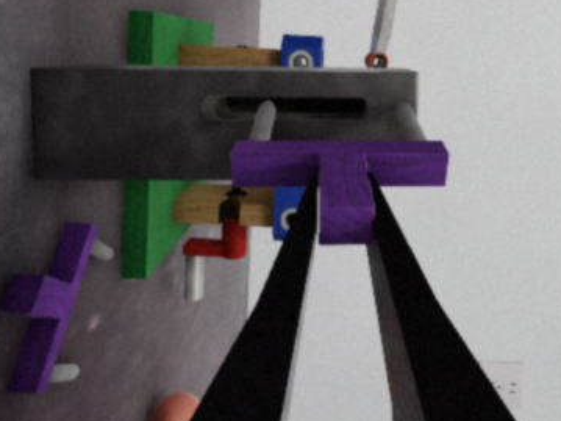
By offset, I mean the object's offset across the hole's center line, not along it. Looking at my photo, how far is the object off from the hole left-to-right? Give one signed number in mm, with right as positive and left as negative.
+19.1 mm
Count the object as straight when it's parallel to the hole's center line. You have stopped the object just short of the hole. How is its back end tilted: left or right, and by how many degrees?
Right, 2°
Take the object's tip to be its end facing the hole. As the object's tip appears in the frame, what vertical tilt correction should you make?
Tip tilted down
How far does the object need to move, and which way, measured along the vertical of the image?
2.1 mm toward the bottom
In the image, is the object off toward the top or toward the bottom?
Top
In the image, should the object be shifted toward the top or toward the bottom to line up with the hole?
Toward the bottom
